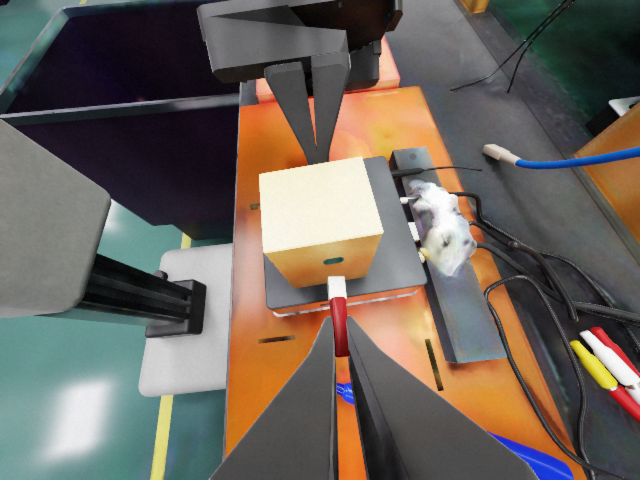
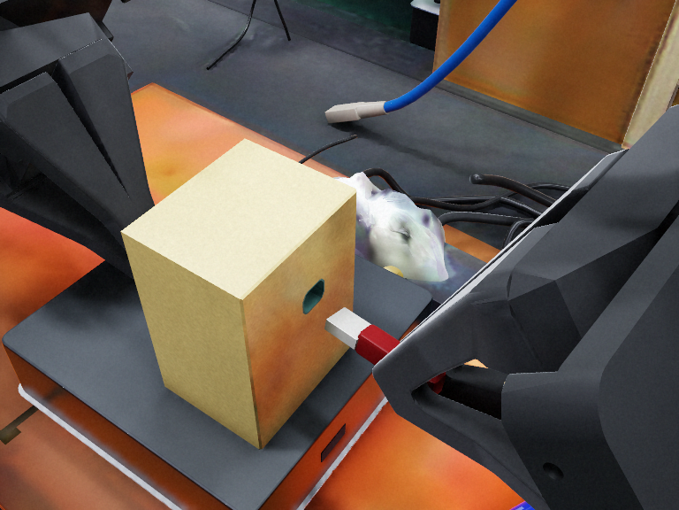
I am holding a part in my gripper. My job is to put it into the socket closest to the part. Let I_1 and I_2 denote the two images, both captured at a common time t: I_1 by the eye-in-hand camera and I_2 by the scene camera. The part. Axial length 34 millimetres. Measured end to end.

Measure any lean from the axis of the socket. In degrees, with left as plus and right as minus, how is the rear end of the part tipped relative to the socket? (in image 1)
+6°
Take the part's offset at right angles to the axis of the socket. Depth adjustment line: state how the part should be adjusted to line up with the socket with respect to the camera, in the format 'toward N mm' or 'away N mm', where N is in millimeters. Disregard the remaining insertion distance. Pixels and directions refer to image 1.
toward 3.8 mm
